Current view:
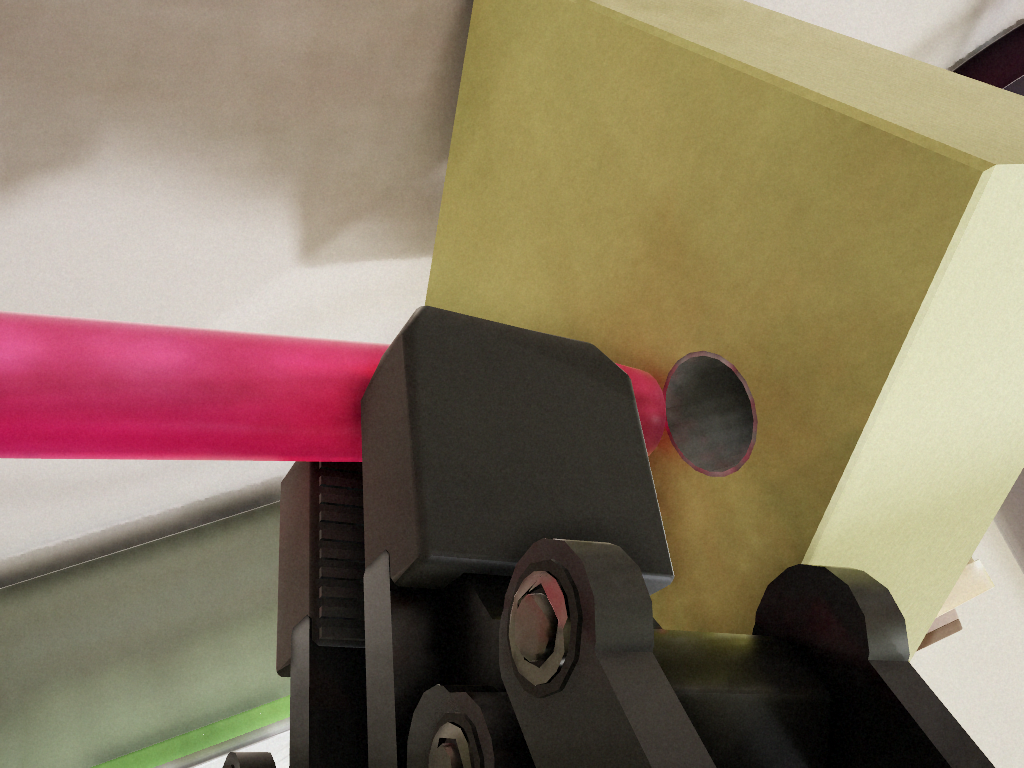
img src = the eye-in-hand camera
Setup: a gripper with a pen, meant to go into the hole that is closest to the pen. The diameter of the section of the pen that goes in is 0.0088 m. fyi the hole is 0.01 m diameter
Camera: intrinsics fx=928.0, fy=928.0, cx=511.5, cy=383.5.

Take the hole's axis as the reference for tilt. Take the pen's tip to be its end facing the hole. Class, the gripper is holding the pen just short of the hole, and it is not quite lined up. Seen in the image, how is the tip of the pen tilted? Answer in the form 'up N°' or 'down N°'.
down 12°
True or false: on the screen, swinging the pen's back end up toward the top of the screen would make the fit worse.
True
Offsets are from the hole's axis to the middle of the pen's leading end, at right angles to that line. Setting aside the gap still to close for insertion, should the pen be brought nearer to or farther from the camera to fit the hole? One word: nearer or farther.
nearer
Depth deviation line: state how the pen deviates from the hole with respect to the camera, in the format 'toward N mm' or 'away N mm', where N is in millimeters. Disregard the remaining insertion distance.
away 6.3 mm
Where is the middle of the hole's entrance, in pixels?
(707, 414)
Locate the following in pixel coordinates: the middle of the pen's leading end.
(645, 415)
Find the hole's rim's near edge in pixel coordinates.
(751, 404)
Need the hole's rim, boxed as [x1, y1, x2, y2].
[665, 356, 753, 471]
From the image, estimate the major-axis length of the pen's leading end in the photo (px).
90 px
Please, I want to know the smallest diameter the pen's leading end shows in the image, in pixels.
60 px
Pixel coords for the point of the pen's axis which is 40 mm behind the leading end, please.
(190, 394)
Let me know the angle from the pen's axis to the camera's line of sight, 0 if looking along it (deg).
49°
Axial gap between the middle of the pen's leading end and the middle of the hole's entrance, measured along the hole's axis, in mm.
1.2 mm
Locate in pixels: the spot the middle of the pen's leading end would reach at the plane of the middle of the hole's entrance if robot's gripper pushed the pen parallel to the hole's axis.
(655, 413)
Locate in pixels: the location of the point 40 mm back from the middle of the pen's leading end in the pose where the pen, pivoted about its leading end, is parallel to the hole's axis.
(200, 517)
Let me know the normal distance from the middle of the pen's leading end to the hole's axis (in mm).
6.4 mm
